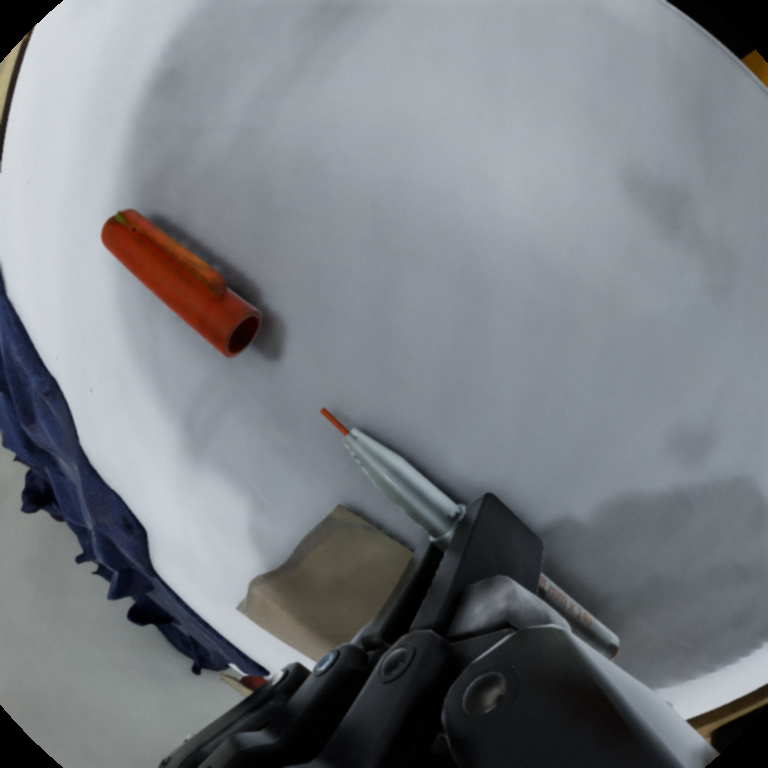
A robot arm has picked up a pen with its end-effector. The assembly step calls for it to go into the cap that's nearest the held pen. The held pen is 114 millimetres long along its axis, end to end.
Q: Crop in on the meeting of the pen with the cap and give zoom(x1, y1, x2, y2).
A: zoom(190, 270, 450, 530)
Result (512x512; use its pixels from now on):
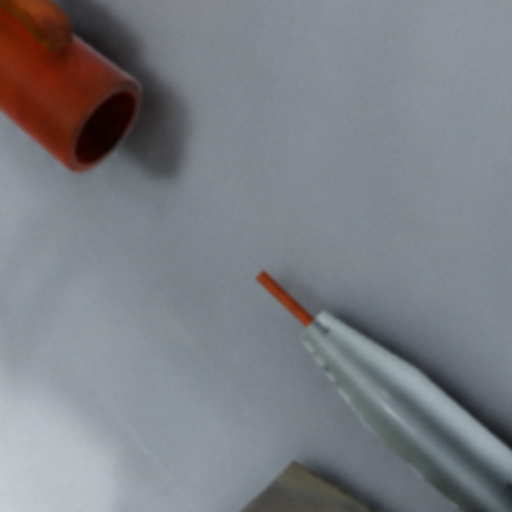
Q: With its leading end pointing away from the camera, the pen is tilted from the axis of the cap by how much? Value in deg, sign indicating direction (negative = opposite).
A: 0
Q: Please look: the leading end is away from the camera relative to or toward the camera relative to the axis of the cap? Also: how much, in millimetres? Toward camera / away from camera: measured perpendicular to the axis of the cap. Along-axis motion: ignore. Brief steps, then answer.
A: Leading end at (259, 274), cap at (105, 128)
Gap along the axis ≈ 22.7 mm
Pushed straight in, it lands at (112, 161)
Its miss has a component of 25.8 px away from the camera
Scale that way ≈ 3.64 px/mm
Offset = 25.8 / 3.64 = 7.1 mm
=> 7.1 mm away
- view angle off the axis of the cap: 63°
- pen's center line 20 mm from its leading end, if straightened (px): (403, 379)
